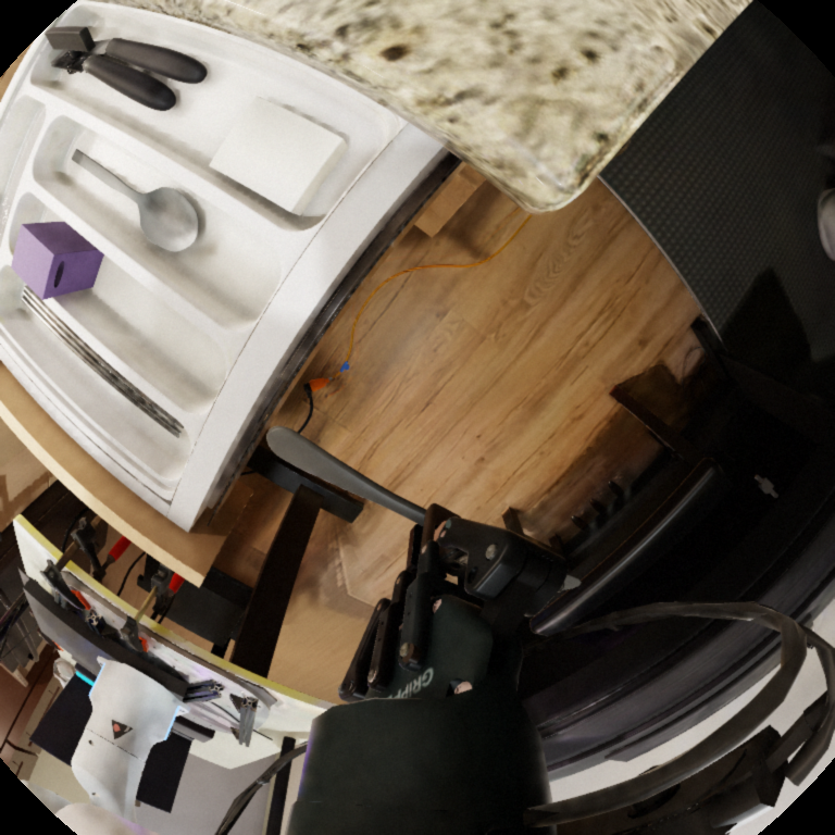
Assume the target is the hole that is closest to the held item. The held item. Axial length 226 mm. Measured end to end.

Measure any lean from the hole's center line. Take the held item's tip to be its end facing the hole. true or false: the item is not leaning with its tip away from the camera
false
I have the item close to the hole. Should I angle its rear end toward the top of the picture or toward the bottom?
Bottom
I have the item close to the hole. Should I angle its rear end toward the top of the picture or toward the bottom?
Bottom
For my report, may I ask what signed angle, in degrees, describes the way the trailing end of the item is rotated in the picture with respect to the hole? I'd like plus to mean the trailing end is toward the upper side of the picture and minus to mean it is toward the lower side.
+3°
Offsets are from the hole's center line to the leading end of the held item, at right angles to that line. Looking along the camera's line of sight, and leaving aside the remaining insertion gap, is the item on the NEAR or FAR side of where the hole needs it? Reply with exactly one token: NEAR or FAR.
NEAR
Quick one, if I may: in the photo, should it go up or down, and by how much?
Down, 3.0 mm
